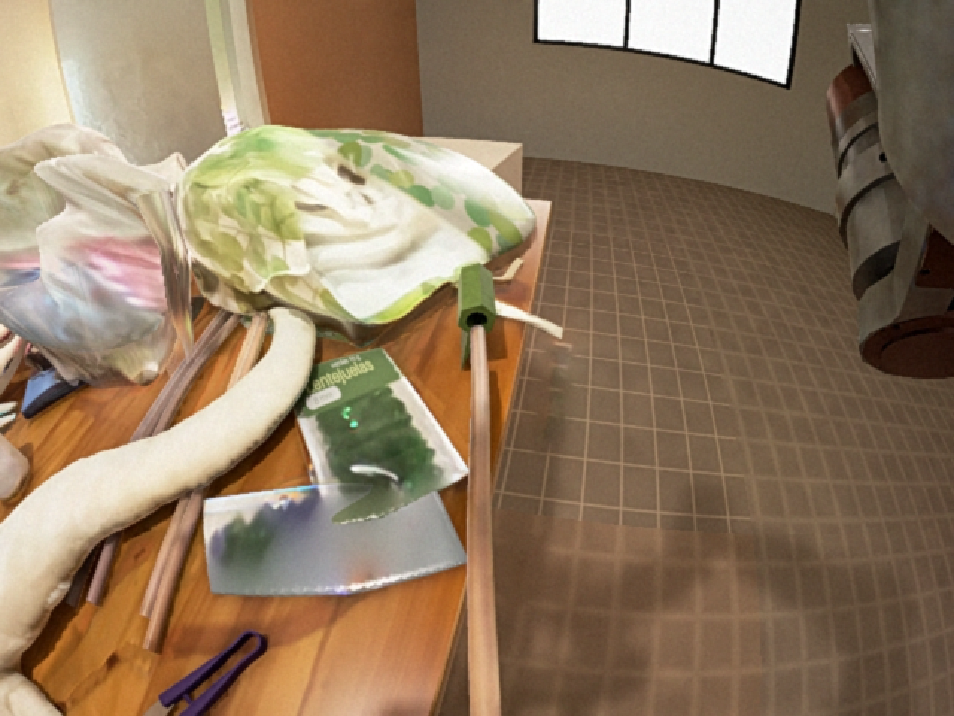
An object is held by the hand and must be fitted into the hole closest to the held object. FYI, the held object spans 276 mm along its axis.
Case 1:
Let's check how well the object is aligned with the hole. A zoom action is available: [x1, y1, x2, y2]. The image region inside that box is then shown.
[390, 250, 540, 400]
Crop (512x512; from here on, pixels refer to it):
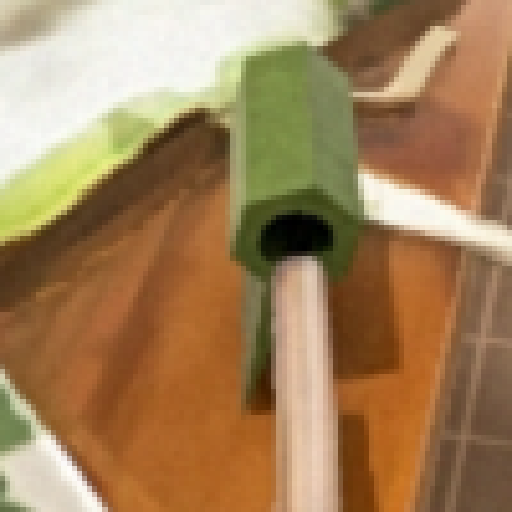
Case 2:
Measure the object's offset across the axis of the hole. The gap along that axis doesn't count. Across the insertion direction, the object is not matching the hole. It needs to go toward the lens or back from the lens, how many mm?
Back from the lens, 3 mm.
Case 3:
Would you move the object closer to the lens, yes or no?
No
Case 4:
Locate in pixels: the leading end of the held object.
(299, 276)
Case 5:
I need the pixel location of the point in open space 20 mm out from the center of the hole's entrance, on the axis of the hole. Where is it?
(299, 312)
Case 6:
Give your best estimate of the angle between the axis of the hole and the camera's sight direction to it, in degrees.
38
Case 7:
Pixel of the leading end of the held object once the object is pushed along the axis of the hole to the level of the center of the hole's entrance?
(297, 229)
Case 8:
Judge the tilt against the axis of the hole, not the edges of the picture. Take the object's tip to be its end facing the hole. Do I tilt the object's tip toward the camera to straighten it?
Yes.
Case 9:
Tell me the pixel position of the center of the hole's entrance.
(296, 242)
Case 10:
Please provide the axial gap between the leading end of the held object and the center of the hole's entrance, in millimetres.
14
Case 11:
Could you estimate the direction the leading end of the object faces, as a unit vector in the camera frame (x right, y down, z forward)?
[-0.02, -0.59, 0.81]
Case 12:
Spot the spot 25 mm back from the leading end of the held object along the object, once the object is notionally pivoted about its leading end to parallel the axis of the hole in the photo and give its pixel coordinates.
(303, 373)
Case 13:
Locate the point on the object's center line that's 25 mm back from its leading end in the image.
(301, 359)
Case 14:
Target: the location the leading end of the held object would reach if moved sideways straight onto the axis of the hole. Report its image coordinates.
(298, 288)
